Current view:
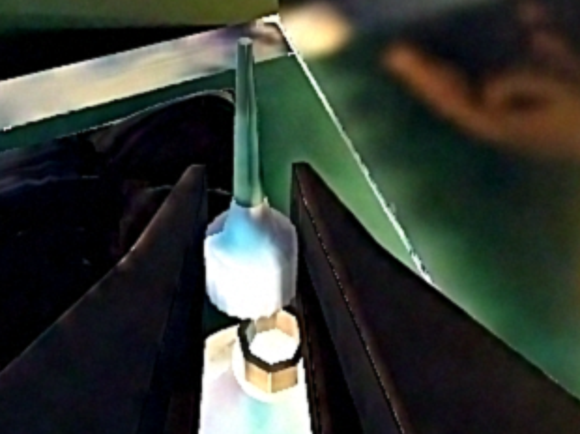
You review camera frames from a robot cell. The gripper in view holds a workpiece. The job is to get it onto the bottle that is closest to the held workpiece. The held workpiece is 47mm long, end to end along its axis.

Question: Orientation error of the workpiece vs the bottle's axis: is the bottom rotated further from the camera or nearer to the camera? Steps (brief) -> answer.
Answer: Bottom at (251, 280)
30 mm back along its center line: (247, 137)
If it were straight, that would be at (249, 167)
The difference has a component of 33.4 px further from the camera
At about 5.22 px/mm, that's 33.4 / 5.22 = 6.4 mm
Its top leans asin(6.4 / 30) = 12° that way, so its bottom points nearer to the camera
=> Nearer

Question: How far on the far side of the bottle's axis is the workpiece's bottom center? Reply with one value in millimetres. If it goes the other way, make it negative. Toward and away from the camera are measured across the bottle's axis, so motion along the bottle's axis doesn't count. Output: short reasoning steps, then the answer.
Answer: Bottom at (251, 280), bottle at (273, 334)
Gap along the axis ≈ 4.0 mm
Pushed straight on, it lands at (252, 292)
Its miss has a component of 41.6 px further from the camera
Scale that way ≈ 5.72 px/mm
Offset = 41.6 / 5.72 = 7.3 mm
=> 7.3

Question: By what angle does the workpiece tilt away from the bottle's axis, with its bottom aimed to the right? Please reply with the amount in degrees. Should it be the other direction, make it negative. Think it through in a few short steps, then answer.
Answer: Bottom at (251, 280)
30 mm back along its center line: (247, 137)
If it were straight, that would be at (249, 167)
The difference has a component of 3.1 px to the left
At about 6.69 px/mm, that's 3.1 / 6.69 = 0.5 mm
Its top leans asin(0.5 / 30) = 1° that way, so its bottom points to the right
=> 1
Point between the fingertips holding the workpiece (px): (249, 190)
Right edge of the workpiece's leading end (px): (299, 279)
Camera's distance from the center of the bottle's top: 12.0 cm
